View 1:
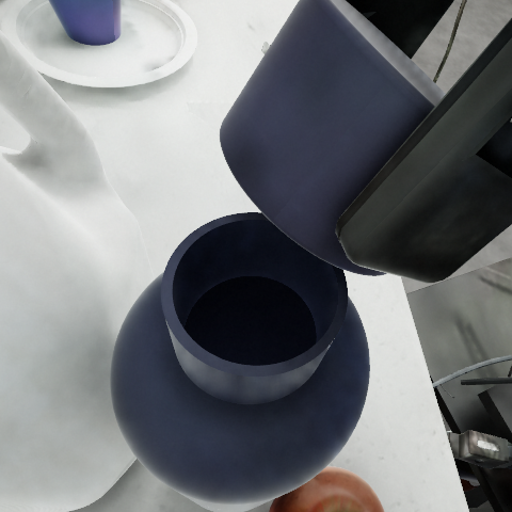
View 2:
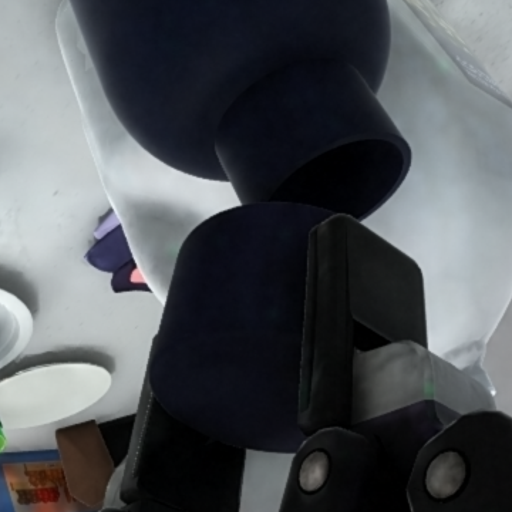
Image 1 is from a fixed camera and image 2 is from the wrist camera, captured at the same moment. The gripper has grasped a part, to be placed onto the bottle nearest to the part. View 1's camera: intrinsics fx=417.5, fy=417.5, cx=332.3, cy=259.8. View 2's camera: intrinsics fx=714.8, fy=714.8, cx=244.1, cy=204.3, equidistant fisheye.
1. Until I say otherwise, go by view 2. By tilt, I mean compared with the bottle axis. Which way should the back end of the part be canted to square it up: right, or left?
It should be canted right.

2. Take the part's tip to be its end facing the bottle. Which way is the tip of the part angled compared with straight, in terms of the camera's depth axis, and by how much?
Away from the camera, 22°

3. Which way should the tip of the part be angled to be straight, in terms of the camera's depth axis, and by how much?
Toward the camera, 22°

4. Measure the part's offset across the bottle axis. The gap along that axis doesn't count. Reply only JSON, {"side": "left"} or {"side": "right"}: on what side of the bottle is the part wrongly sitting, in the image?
{"side": "left"}
